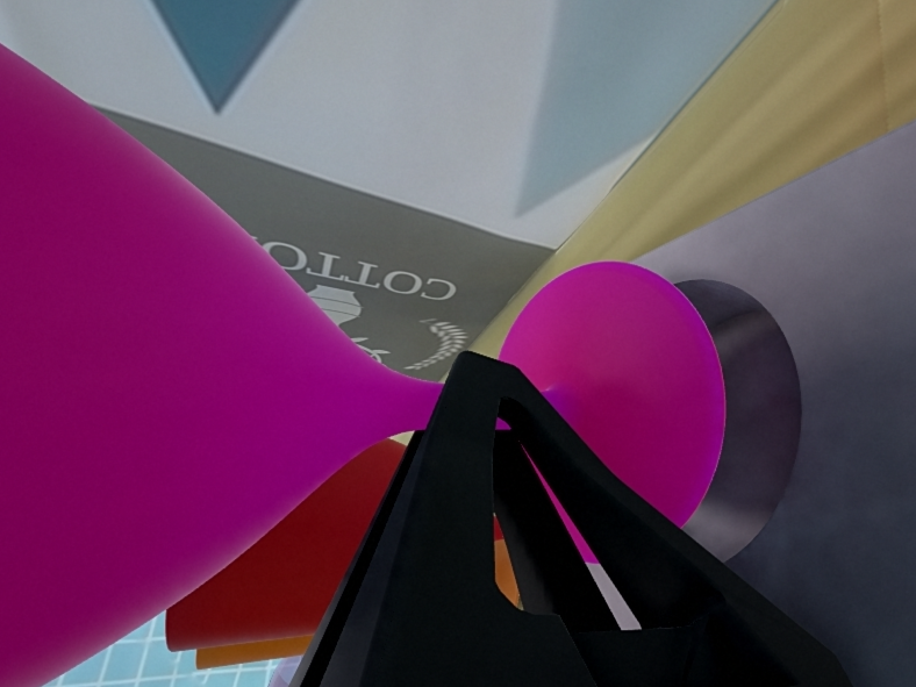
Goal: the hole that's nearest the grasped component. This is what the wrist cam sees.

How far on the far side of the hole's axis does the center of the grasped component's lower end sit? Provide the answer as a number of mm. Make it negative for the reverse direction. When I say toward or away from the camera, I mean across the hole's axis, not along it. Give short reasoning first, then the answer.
Leading end at (583, 412), hole at (658, 423)
Gap along the axis ≈ 23.1 mm
Pushed straight in, it lands at (650, 423)
Its miss has a component of 8.1 px away from the camera
Scale that way ≈ 2.53 px/mm
Offset = 8.1 / 2.53 = 3.2 mm
Answer: +3.2
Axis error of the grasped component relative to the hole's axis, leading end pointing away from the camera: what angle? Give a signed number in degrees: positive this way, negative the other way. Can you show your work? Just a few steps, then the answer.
If it were straight, the grasped component would be seen about 56° from end-on
It's seen about 41° from end-on
Its back end leans 56 - 41 = 15° toward the camera, so its leading end points away from the camera
Answer: +15
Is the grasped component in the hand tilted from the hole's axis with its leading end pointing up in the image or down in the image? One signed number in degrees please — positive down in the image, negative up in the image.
-5
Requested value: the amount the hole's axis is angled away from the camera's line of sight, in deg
47°
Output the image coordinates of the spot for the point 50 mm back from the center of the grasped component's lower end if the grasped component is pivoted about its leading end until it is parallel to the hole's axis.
(386, 379)
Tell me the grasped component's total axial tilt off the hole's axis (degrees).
15°
